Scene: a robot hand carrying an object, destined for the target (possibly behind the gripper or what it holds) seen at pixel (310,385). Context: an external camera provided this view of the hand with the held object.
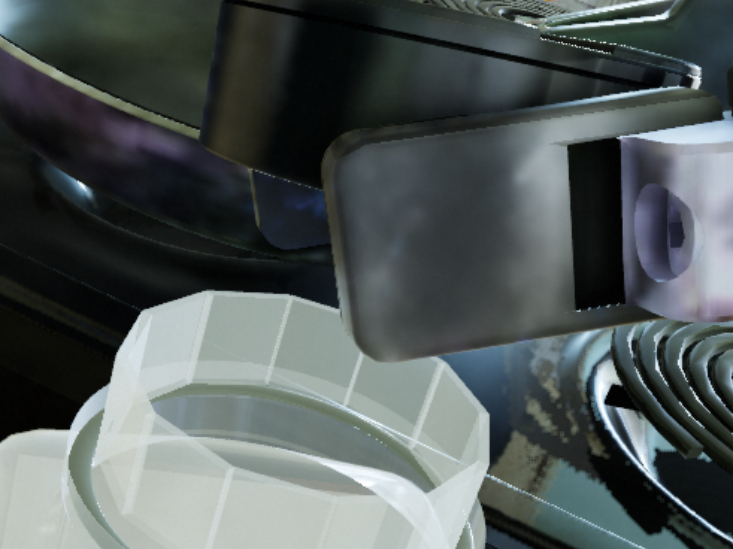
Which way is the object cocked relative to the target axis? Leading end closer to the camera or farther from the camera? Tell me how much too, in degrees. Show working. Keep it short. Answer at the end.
If it were straight, the object would be seen about 71° from end-on
It's seen about 84° from end-on
Its back end leans 84 - 71 = 13° farther from the camera, so its leading end points closer to the camera
Answer: closer, 13°
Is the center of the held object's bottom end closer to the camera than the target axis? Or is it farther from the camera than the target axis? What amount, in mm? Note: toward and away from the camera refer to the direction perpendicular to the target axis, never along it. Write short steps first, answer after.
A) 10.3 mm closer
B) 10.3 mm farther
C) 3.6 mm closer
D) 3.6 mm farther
Leading end at (429, 186), target at (310, 385)
Gap along the axis ≈ 28.7 mm
Pushed straight on, it lands at (362, 387)
Its miss has a component of 13.8 px farther from the camera
Scale that way ≈ 3.79 px/mm
Offset = 13.8 / 3.79 = 3.6 mm
Answer: D
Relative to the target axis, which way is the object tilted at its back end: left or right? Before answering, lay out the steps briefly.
Leading end at (429, 186)
10 mm back along its center line: (447, 101)
If it were straight, that would be at (455, 107)
The difference has a component of 9.1 px left
At about 8.65 px/mm, that's 9.1 / 8.65 = 1.1 mm
Its back end leans asin(1.1 / 10) = 6° that way, so its leading end points right
Answer: left
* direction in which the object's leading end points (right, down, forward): [-0.20, 0.95, 0.26]
